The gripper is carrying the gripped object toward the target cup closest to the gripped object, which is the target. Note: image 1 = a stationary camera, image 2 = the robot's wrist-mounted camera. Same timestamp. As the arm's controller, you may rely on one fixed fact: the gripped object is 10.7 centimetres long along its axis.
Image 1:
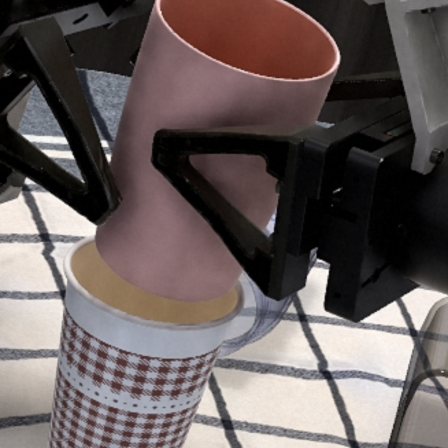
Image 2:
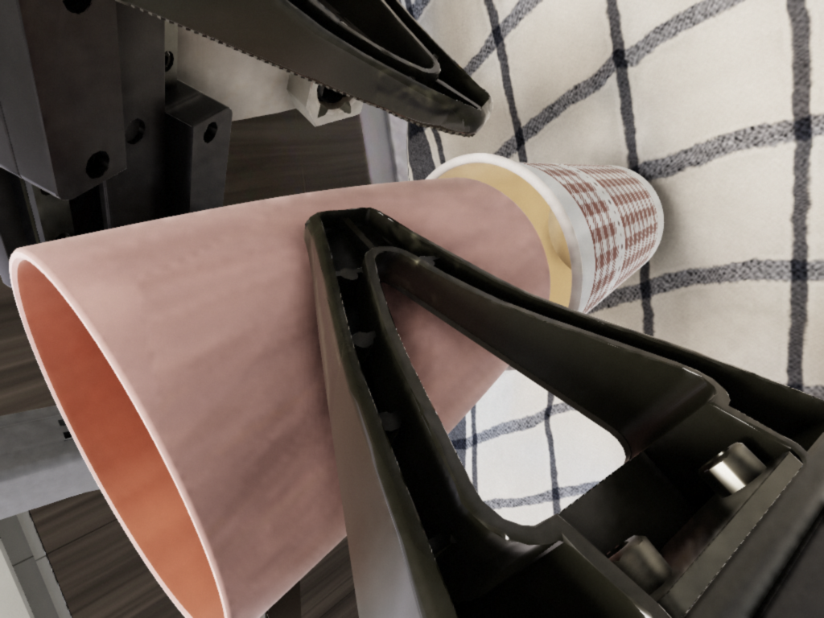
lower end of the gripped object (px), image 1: (165,260)
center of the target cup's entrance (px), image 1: (155,277)
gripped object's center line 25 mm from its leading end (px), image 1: (183,208)
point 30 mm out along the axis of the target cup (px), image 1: (171,211)
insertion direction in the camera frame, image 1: [-0.22, 0.86, 0.46]
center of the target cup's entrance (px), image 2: (476,268)
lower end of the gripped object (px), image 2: (467,270)
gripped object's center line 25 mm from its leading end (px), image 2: (417,296)
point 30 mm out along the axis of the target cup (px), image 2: (412,291)
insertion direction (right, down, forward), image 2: [0.72, -0.28, 0.64]
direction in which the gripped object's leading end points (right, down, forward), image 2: [0.65, -0.35, 0.67]
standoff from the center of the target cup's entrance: 7.5 mm
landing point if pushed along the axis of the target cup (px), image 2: (482,265)
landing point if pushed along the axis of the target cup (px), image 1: (160,276)

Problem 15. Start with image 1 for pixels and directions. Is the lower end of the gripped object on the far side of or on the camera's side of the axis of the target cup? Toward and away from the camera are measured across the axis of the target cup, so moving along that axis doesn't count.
far side

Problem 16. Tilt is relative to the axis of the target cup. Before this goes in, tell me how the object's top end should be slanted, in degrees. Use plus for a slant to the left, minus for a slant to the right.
+5.0°

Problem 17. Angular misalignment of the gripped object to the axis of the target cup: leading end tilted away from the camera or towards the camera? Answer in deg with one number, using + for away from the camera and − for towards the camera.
3.4

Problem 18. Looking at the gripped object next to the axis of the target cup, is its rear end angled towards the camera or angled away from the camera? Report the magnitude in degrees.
3.4° towards
